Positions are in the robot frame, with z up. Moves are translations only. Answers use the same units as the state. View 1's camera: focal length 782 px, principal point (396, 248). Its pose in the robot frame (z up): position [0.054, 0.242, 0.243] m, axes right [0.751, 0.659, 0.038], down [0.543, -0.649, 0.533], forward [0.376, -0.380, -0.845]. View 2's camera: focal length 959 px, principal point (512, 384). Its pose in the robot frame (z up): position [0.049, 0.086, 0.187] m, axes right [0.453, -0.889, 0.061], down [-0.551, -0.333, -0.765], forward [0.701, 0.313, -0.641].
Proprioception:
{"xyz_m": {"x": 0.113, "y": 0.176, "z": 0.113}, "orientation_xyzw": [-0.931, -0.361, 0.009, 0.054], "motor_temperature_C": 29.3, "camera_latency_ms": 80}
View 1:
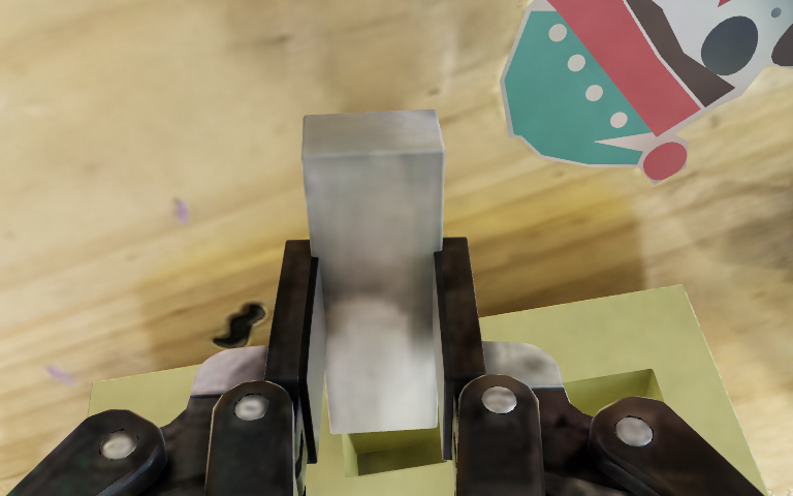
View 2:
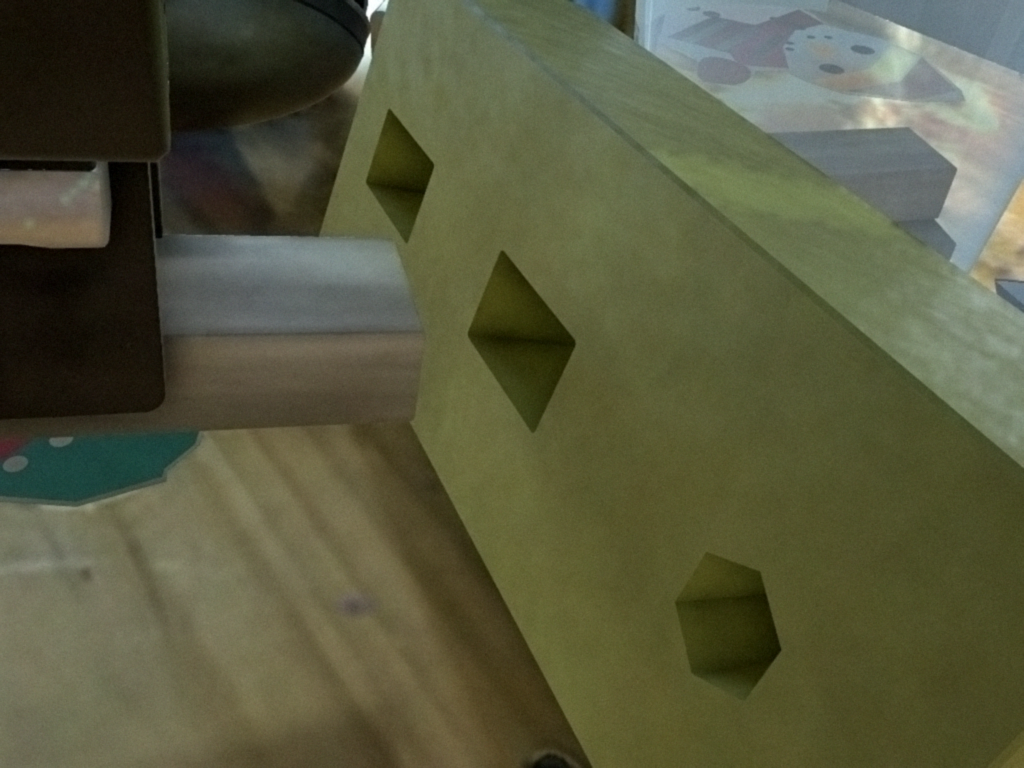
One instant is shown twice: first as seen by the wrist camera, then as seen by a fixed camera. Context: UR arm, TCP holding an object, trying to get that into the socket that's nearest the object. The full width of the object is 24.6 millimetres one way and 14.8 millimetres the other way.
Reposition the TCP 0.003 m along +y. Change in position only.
{"x": 0.000, "y": 0.003, "z": 0.000}

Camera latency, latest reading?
80 ms
